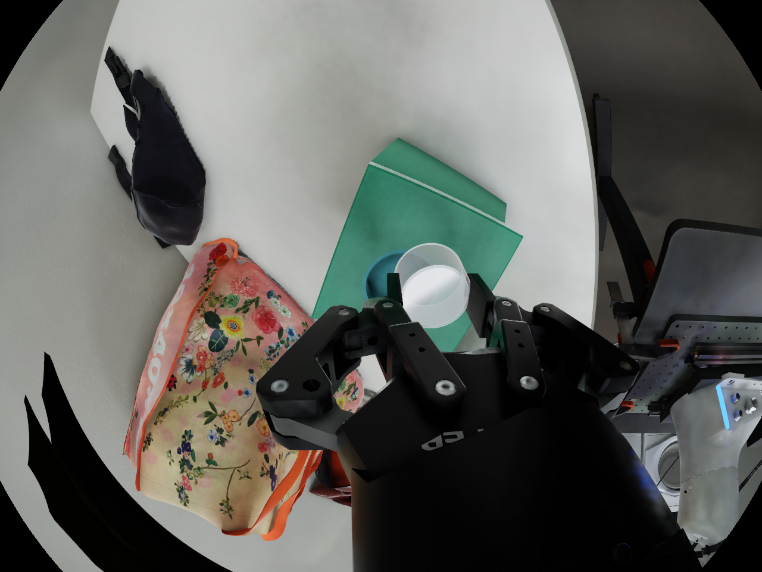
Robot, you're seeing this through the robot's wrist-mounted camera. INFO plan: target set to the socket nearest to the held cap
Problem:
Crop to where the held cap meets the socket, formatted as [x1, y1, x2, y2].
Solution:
[320, 180, 510, 370]
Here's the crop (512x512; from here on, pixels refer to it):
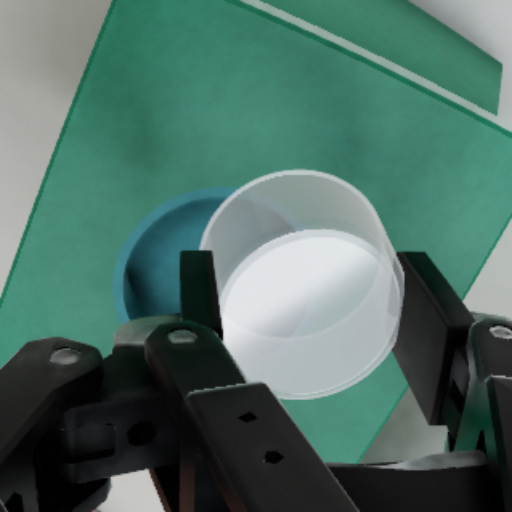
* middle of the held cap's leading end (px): (292, 259)
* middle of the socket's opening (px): (218, 288)
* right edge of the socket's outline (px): (313, 266)
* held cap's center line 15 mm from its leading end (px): (302, 291)
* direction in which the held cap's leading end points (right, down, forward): [0.00, -0.49, 0.87]
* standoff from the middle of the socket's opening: 3.7 mm
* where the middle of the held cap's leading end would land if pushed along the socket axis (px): (290, 253)
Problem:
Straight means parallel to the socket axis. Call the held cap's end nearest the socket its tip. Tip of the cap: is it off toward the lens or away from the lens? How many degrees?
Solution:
Toward the lens, 3°
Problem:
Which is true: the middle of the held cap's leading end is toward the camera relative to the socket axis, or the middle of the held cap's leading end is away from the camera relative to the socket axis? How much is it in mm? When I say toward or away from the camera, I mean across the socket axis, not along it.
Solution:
toward, 4.9 mm
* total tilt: 3°
